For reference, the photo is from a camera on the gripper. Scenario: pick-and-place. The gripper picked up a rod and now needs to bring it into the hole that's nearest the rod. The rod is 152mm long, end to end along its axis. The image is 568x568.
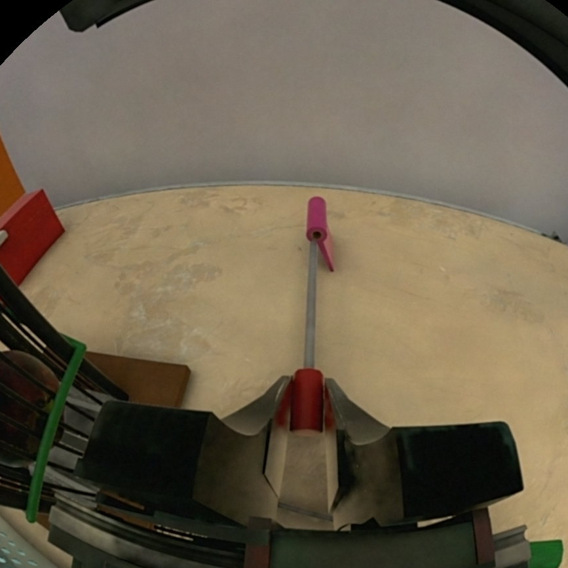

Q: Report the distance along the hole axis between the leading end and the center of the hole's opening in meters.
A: 0.0014 m
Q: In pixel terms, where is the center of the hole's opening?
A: (316, 235)
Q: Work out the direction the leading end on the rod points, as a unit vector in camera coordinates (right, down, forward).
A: [0.03, -0.83, 0.55]
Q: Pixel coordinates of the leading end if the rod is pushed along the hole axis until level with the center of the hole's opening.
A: (313, 239)
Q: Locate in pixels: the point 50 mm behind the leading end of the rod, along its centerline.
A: (312, 283)
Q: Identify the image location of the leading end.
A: (313, 240)
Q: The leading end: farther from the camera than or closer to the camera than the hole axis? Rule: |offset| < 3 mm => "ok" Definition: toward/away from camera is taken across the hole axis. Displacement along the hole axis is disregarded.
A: Farther
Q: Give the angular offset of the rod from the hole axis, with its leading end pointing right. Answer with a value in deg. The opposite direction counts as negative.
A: 0.6
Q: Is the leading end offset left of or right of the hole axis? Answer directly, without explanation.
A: Left
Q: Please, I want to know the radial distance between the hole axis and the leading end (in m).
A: 0.0046 m
